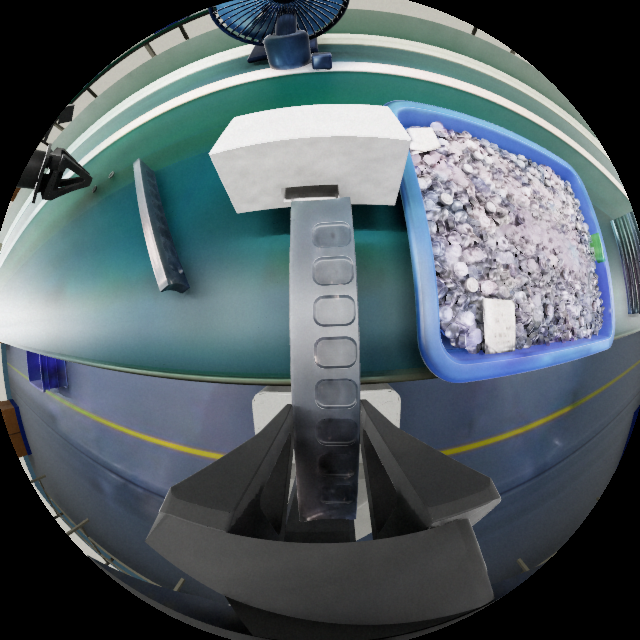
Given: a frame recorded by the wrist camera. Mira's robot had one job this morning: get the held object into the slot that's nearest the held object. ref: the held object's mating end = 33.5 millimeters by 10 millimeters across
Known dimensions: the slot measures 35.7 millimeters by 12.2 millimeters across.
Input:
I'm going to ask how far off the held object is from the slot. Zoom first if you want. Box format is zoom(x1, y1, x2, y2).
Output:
zoom(170, 170, 470, 470)
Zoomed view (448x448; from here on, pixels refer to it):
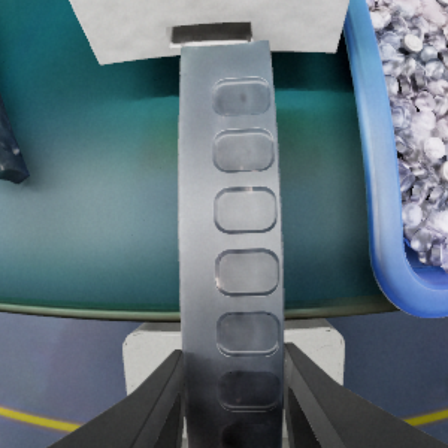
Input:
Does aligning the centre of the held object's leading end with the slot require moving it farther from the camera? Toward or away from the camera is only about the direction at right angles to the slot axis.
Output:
yes
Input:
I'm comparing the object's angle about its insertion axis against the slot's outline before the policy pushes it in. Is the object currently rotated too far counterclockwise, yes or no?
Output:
Yes.
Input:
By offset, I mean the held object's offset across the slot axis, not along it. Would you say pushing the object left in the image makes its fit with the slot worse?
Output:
No
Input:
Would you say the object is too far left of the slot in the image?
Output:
No
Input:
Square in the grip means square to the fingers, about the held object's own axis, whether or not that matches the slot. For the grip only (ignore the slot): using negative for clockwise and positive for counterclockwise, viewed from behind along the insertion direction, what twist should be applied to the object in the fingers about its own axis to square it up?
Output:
-5°
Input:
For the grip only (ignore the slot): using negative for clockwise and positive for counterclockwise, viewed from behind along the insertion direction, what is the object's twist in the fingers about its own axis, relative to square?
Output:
5°
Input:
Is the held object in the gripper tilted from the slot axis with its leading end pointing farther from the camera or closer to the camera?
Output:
closer
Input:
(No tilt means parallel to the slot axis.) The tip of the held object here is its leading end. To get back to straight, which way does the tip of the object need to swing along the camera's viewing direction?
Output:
Away from the camera
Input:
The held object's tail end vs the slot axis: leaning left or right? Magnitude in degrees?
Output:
right, 1°
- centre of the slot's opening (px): (209, 34)
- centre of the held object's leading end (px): (225, 48)
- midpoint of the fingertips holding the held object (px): (232, 361)
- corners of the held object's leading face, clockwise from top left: (180, 46), (269, 38), (269, 53), (186, 59)
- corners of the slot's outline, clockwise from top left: (164, 27), (253, 21), (252, 43), (169, 48)
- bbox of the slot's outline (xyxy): [164, 21, 253, 48]
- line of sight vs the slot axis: 40°
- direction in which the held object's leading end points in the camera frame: [-0.02, -0.99, 0.10]
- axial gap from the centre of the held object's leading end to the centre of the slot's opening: 11.9 mm
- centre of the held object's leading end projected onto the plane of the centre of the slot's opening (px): (225, 30)
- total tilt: 13°
